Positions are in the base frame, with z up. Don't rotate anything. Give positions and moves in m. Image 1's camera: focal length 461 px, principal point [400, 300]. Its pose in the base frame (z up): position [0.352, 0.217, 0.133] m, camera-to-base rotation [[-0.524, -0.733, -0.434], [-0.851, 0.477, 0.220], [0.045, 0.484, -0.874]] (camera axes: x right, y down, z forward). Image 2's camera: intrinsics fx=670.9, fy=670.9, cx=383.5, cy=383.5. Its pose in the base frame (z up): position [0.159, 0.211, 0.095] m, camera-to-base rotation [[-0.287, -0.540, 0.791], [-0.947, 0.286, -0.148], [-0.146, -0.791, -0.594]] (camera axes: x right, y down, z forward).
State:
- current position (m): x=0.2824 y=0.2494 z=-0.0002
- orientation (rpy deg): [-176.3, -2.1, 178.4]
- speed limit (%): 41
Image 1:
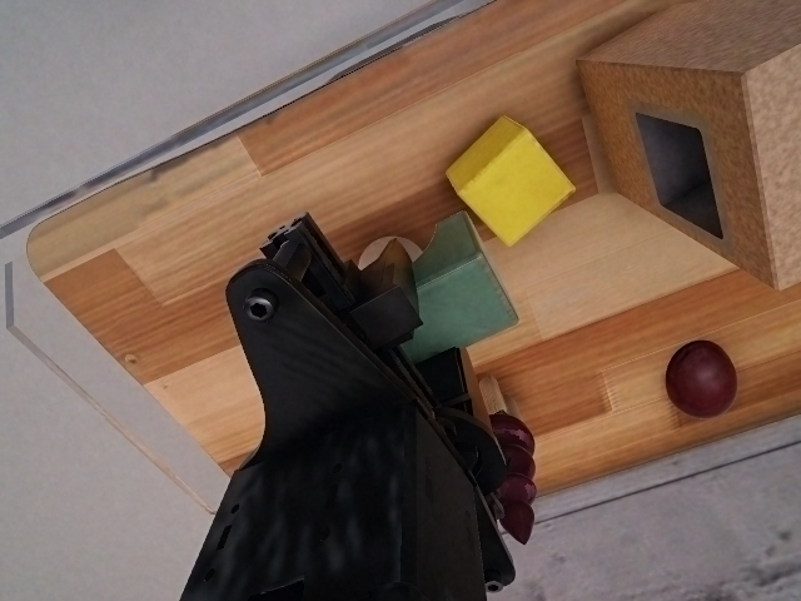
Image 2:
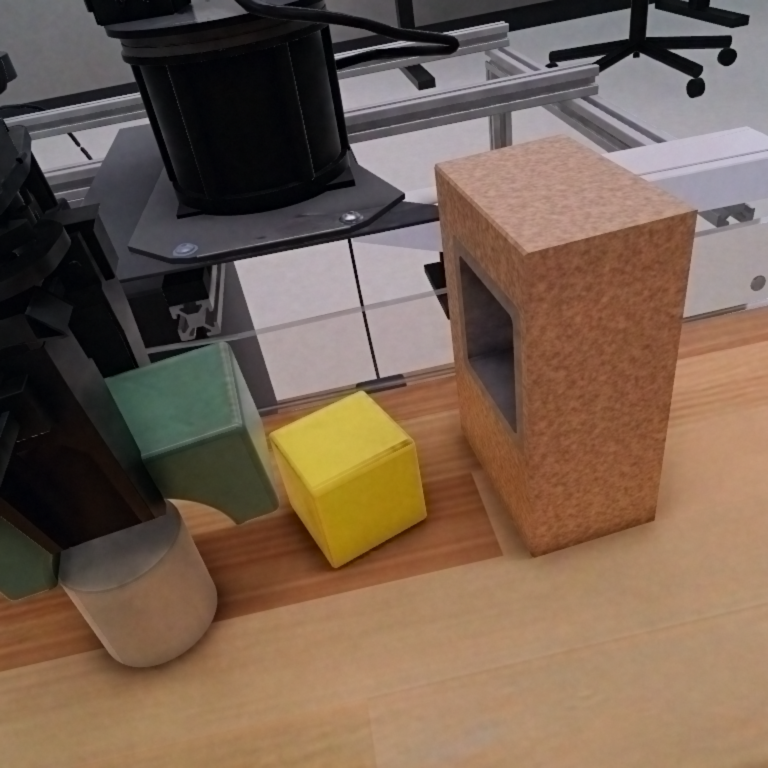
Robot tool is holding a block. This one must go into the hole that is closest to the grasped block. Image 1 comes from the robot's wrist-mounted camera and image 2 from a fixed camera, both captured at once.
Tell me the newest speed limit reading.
41%

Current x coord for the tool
0.2824

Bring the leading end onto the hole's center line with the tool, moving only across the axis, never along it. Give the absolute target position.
x=0.2840 y=0.2493 z=0.0035
